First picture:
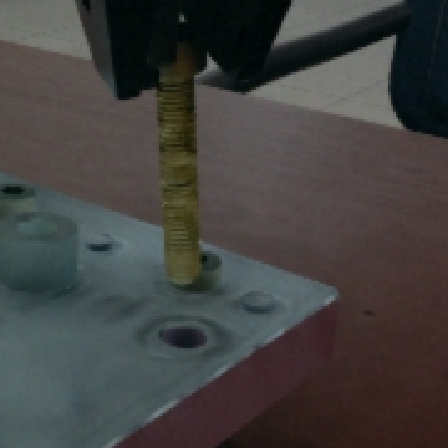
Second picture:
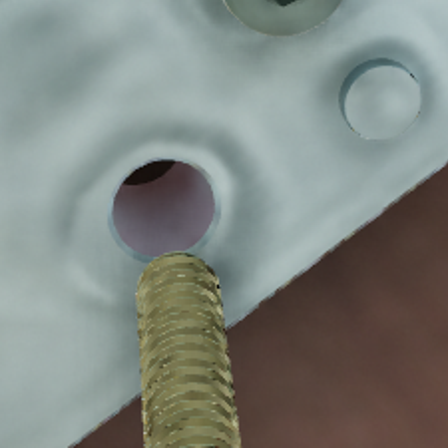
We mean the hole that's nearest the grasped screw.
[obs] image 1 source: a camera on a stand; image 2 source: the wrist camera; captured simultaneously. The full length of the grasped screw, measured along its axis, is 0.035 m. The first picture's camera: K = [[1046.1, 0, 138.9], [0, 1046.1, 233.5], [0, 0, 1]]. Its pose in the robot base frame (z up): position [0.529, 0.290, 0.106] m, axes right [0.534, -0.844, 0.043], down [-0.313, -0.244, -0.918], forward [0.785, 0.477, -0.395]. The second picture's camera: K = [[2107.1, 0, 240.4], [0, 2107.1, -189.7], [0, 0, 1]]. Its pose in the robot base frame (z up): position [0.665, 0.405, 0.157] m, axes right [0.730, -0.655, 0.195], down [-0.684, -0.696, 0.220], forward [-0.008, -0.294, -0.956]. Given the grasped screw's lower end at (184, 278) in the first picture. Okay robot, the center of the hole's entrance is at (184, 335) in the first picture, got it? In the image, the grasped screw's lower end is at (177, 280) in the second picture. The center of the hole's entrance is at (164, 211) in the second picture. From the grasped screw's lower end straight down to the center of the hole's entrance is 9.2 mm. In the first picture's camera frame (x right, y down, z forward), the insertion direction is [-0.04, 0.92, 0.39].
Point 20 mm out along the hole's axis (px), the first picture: (193, 203)
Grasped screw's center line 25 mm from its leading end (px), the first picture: (176, 106)
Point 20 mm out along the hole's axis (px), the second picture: (224, 360)
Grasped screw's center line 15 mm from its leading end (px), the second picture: (190, 422)
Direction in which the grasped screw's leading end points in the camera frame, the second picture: [-0.07, -0.28, 0.96]
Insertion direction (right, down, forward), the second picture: [-0.19, -0.22, 0.96]
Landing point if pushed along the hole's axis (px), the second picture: (153, 216)
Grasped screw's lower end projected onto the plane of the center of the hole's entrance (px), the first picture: (180, 337)
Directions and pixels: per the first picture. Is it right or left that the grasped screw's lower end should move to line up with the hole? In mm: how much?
Right, 0.6 mm
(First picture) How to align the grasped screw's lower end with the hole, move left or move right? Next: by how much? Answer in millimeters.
Right, 0.6 mm
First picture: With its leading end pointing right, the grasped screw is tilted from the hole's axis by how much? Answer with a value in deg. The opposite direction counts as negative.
+5
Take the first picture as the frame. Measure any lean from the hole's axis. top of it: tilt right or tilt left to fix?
right
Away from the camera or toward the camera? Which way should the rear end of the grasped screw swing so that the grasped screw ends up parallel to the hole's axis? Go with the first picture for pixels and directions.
Away
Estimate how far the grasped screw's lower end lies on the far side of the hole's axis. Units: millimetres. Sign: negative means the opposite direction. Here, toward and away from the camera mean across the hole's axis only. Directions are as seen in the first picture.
-0.6
